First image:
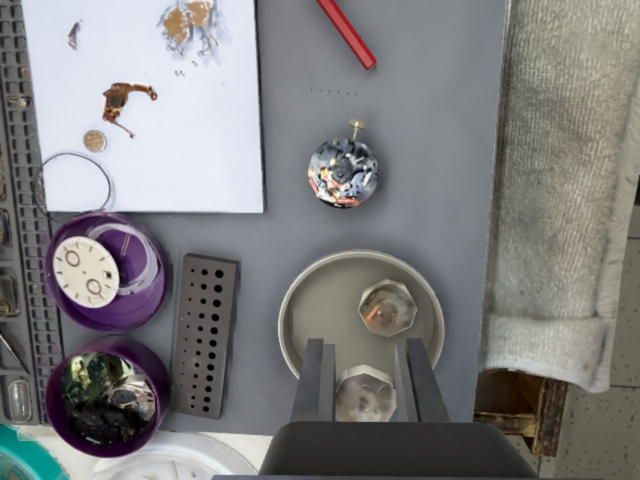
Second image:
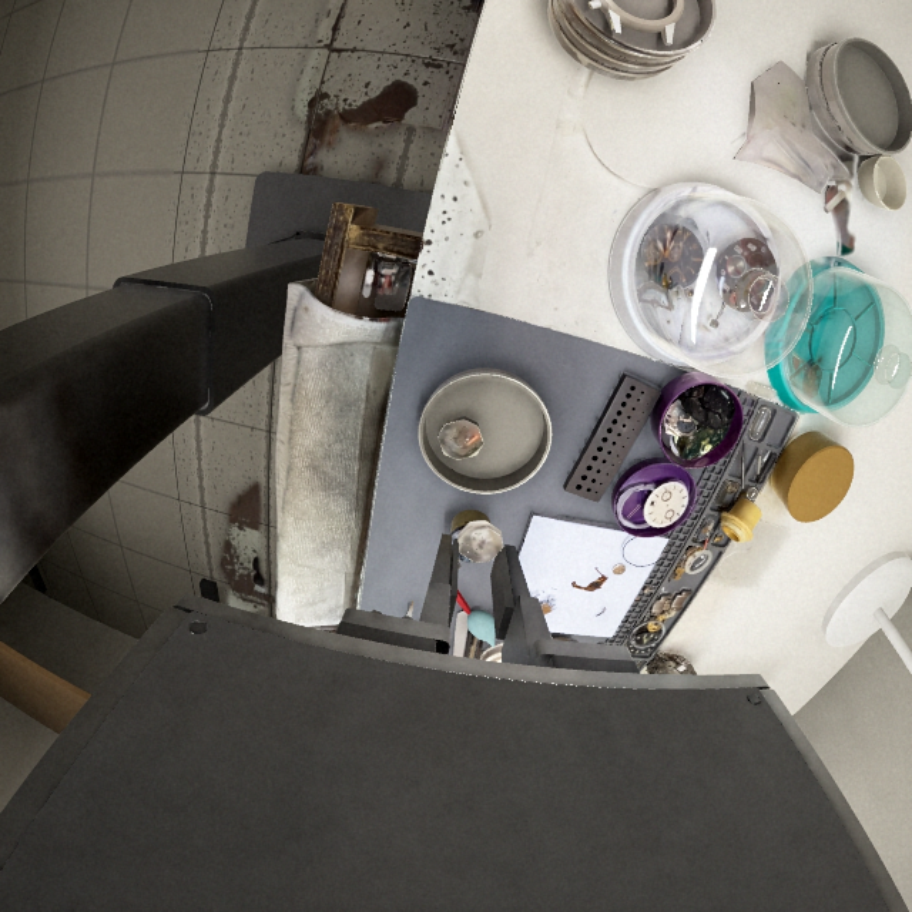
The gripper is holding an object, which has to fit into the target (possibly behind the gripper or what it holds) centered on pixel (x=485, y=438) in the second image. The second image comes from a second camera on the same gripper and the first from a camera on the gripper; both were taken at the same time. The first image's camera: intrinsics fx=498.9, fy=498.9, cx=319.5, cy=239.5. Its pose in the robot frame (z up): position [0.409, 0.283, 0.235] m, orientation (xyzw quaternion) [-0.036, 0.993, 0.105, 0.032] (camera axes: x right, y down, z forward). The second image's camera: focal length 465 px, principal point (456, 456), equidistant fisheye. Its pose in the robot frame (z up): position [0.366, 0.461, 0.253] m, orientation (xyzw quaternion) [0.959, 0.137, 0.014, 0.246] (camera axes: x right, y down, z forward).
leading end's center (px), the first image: (364, 393)
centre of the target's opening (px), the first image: (360, 332)
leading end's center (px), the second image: (480, 539)
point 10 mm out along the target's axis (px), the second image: (485, 447)
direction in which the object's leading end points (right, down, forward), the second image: [0.04, -0.41, 0.91]
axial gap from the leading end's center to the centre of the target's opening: 69 mm
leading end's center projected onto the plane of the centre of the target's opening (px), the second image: (479, 455)
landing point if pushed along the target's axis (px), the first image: (361, 308)
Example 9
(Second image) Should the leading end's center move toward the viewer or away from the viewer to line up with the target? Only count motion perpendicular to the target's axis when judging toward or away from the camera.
toward
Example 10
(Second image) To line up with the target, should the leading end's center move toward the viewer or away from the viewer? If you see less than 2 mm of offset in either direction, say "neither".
toward
